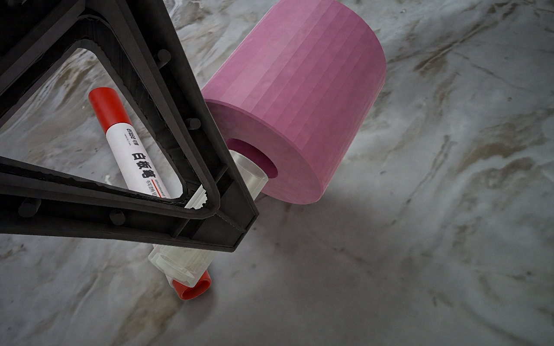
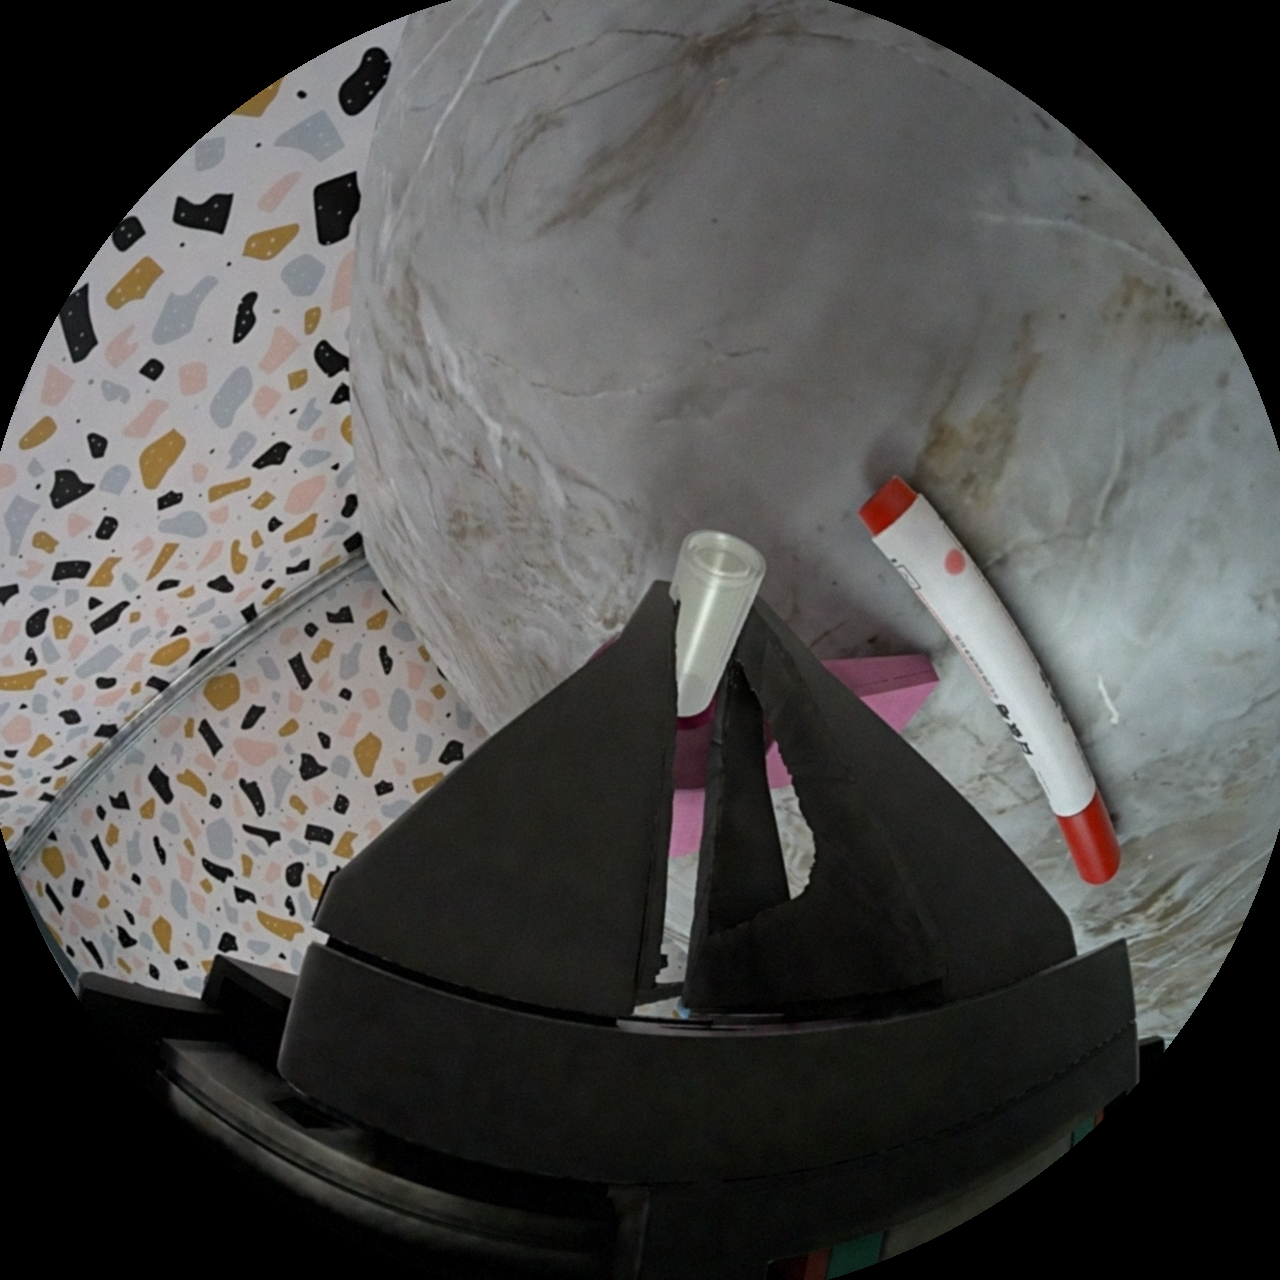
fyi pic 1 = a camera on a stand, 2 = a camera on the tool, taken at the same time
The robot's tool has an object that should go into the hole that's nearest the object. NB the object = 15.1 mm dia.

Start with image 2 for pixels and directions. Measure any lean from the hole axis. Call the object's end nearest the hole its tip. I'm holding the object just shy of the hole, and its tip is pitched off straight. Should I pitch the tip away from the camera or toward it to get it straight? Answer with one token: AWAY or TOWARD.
AWAY

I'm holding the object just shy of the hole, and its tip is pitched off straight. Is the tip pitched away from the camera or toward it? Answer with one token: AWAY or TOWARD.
TOWARD

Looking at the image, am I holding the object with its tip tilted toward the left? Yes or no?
Yes

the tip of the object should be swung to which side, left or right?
right

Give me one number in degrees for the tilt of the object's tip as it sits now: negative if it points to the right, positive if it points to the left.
+7.1°
